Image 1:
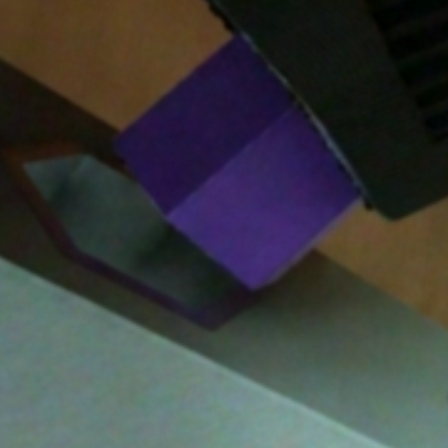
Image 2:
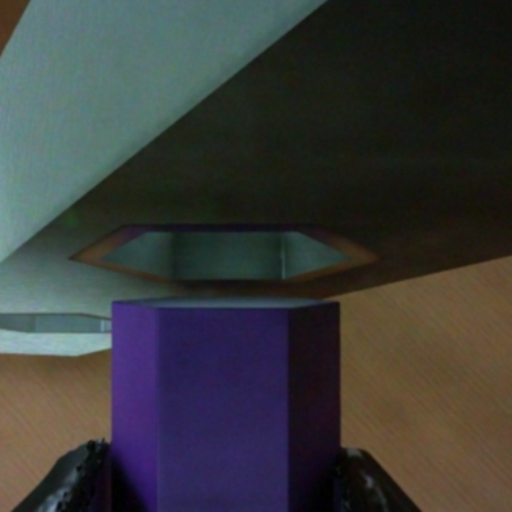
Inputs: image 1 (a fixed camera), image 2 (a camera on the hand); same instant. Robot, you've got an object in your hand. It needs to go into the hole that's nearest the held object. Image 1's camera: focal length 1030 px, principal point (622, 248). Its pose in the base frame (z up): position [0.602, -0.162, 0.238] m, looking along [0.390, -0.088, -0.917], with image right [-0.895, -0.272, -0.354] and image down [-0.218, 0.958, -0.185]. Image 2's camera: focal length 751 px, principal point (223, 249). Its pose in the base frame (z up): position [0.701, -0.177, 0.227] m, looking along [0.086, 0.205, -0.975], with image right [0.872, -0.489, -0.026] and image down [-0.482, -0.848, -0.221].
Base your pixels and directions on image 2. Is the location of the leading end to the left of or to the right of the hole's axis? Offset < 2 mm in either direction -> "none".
none
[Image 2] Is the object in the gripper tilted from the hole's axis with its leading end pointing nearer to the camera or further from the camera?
Nearer
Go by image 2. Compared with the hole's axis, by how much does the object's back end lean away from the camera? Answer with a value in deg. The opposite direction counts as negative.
12
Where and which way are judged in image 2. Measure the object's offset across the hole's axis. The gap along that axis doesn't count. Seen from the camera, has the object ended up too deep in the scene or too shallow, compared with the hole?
Too deep
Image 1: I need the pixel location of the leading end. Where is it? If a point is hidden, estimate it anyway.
(196, 216)
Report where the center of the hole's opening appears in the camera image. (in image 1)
(139, 228)
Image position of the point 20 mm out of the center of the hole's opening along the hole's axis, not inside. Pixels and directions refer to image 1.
(239, 111)
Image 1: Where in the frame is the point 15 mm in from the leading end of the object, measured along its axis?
(283, 140)
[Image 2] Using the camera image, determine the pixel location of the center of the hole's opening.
(225, 258)
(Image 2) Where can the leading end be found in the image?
(225, 301)
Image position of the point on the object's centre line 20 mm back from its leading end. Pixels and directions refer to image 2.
(225, 461)
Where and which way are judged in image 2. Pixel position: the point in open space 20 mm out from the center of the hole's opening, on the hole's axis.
(224, 433)
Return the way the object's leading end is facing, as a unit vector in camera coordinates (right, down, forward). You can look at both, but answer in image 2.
[0.00, -1.00, 0.01]
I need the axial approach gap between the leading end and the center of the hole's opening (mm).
4.0 mm
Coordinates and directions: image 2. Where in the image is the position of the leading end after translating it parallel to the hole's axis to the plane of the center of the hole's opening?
(225, 269)
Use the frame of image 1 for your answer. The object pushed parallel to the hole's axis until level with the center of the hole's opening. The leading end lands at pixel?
(177, 239)
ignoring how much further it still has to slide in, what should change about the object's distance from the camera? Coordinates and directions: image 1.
make it closer
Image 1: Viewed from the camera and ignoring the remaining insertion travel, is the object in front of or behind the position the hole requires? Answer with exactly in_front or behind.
behind
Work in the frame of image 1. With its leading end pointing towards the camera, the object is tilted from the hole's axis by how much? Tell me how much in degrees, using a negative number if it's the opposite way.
9
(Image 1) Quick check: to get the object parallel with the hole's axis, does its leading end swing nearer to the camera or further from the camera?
Further
